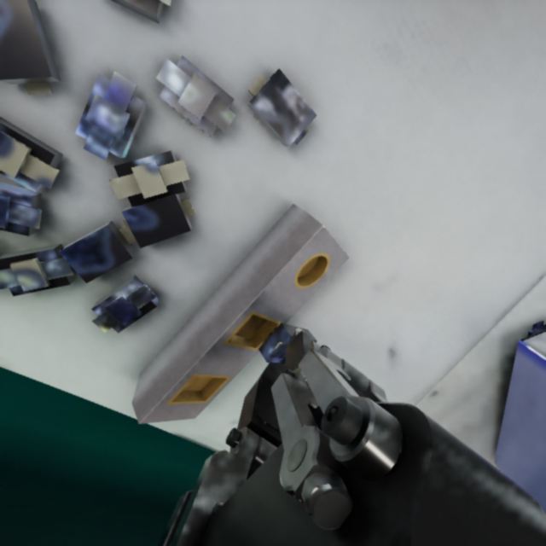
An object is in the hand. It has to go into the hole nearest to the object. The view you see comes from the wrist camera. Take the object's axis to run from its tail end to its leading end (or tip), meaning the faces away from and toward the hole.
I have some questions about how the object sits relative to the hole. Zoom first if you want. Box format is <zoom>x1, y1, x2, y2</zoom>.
<zoom>180, 280, 340, 440</zoom>
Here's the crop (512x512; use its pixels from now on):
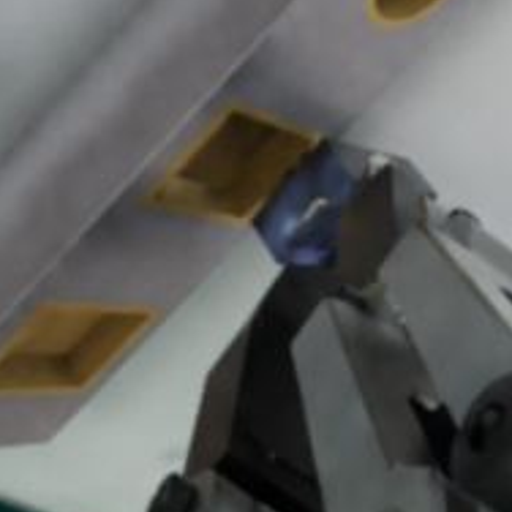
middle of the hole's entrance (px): (238, 168)
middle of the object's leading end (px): (333, 188)
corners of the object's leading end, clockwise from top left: (323, 137), (409, 159), (342, 233), (250, 221)
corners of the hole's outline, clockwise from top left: (234, 110), (315, 141), (242, 218), (152, 198)
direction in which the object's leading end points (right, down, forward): [-0.50, -0.60, 0.63]
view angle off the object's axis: 62 deg
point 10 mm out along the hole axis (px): (269, 211)
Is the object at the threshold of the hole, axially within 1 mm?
no
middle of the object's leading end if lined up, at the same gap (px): (274, 219)
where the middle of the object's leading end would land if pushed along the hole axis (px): (295, 140)
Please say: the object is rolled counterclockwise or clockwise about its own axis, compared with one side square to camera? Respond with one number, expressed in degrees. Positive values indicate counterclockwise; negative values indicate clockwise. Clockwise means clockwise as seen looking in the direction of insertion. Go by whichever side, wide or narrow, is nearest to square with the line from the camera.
+24
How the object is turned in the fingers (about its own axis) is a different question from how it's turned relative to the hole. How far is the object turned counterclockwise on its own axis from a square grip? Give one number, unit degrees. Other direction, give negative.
0
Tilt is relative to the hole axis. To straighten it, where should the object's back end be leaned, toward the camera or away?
It should be leaned away from the camera.
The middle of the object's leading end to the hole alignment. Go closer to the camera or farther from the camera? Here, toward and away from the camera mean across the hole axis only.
closer
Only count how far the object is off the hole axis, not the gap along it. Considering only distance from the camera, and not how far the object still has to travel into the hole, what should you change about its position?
Move it closer to the camera
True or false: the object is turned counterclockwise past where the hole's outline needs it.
True
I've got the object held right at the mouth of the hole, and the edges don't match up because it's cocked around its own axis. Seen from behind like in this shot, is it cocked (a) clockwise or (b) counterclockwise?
b
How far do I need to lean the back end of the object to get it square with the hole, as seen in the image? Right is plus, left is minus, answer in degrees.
2°
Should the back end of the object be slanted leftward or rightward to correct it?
It should be slanted rightward.
